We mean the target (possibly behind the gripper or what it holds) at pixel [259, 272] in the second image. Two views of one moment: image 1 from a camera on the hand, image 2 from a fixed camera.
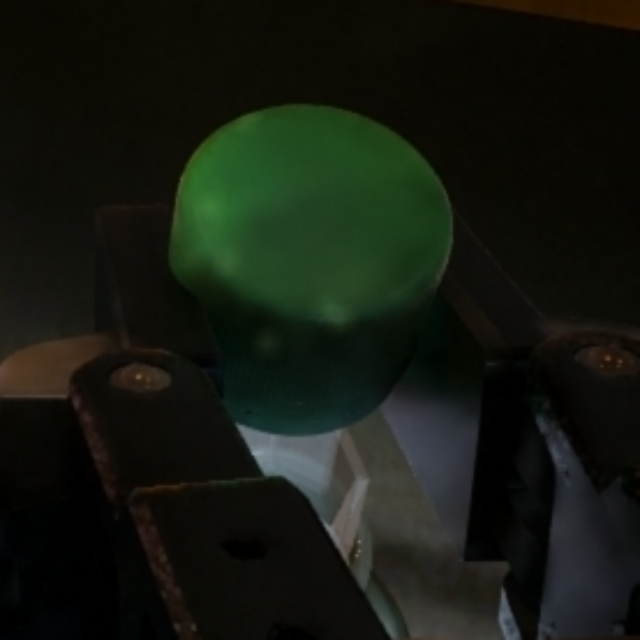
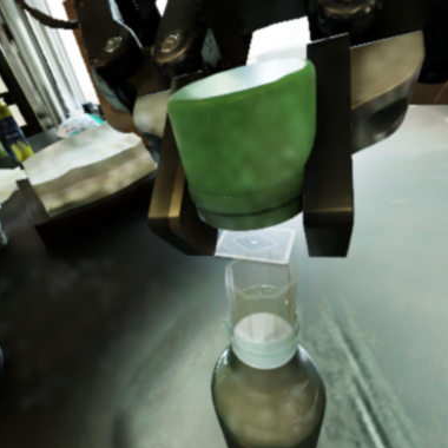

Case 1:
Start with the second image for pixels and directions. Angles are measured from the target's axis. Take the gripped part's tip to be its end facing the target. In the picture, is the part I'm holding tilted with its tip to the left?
No
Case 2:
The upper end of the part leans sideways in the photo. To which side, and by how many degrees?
Left, 4°
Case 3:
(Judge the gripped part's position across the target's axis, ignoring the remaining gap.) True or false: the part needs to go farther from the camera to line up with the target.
True
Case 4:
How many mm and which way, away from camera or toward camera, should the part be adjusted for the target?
3.6 mm away from the camera.
